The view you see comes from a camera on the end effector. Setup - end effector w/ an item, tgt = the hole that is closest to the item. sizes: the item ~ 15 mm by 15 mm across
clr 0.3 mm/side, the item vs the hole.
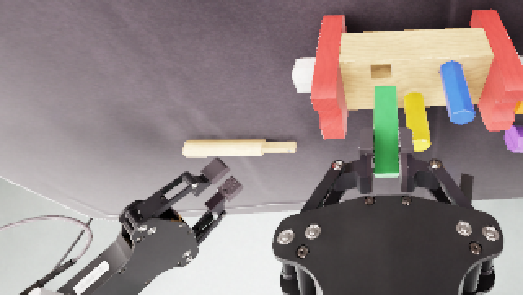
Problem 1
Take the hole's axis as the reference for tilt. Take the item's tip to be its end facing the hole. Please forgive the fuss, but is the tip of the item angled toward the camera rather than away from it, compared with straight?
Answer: Yes
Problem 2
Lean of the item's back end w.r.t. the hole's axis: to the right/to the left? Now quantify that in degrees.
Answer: Left, 2°
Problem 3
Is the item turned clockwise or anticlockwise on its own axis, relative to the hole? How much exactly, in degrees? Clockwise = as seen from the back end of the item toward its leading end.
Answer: Hard to tell from this view: probably between 19° clockwise and 10° anticlockwise. A closer look or another angle would help.
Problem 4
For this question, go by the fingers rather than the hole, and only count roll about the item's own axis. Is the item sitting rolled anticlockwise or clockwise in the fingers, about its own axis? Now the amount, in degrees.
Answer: Can't tell exactly from this view: somewhere between 9° clockwise and 19° anticlockwise. I'd look again from closer, or from another side.
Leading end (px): (385, 89)
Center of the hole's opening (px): (381, 71)
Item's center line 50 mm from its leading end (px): (386, 168)
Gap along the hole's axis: 0.0159 m
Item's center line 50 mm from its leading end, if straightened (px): (388, 161)
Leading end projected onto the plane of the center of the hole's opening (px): (384, 71)
